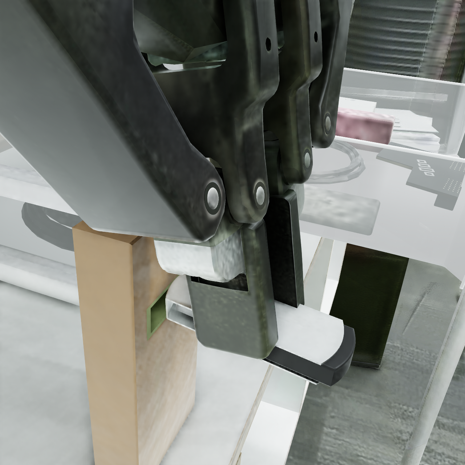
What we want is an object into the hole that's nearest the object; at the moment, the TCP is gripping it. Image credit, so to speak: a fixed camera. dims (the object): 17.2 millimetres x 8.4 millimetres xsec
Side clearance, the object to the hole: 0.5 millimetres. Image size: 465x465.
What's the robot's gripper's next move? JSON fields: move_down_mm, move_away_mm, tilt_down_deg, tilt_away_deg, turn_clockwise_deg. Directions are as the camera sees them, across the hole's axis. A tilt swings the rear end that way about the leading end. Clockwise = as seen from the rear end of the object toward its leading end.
{"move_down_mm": 5.5, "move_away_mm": 4.6, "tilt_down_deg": -5, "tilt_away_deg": 4, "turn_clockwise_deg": 7}
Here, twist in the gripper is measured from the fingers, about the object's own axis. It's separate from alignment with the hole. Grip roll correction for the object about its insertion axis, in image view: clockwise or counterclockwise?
clockwise
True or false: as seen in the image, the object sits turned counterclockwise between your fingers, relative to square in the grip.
True
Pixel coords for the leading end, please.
(171, 287)
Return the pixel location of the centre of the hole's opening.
(165, 304)
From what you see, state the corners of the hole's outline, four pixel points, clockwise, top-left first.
(178, 276), (178, 300), (150, 333), (150, 308)
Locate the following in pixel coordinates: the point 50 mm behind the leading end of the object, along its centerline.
(328, 351)
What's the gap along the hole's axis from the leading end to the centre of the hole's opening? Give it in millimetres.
2.1 mm
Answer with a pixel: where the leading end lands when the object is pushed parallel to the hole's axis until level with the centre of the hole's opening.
(165, 285)
